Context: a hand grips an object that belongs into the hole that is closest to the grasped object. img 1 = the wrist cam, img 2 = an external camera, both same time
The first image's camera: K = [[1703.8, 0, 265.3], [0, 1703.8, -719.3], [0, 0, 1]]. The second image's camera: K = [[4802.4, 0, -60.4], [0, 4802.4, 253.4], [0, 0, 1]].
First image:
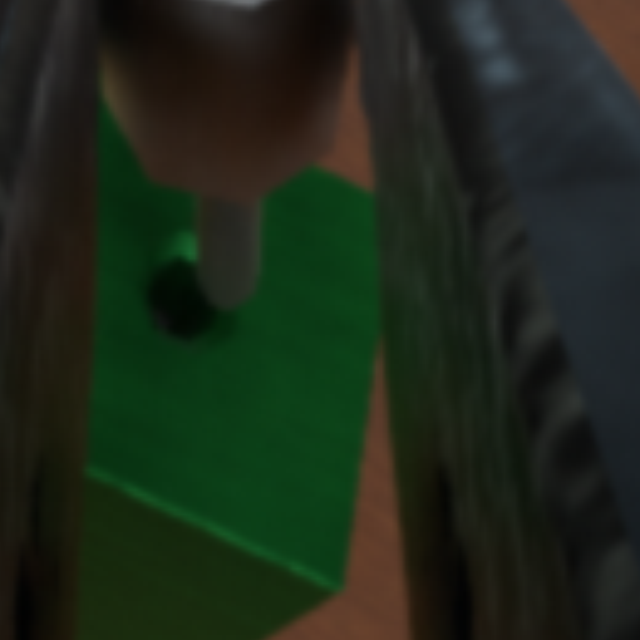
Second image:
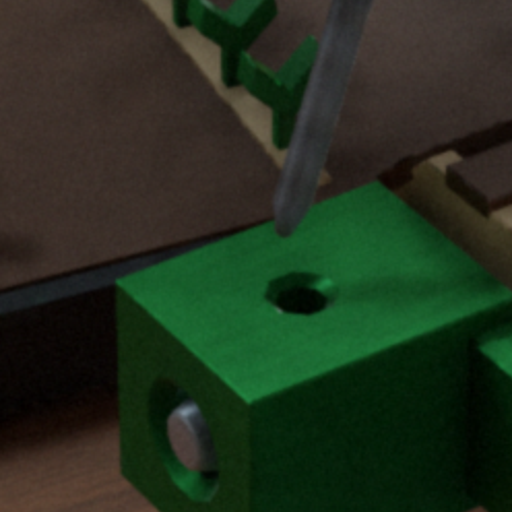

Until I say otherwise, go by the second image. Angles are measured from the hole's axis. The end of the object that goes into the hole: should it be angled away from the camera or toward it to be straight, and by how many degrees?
Away from the camera, 19.6°

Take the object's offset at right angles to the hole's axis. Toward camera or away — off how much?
1.8 mm away from the camera.

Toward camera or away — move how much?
1.8 mm toward the camera.

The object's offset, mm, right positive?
-2.2 mm

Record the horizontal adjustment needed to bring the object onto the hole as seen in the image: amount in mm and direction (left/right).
2.2 mm right

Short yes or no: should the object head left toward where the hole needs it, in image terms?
No

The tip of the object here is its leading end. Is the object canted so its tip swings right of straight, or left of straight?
Left
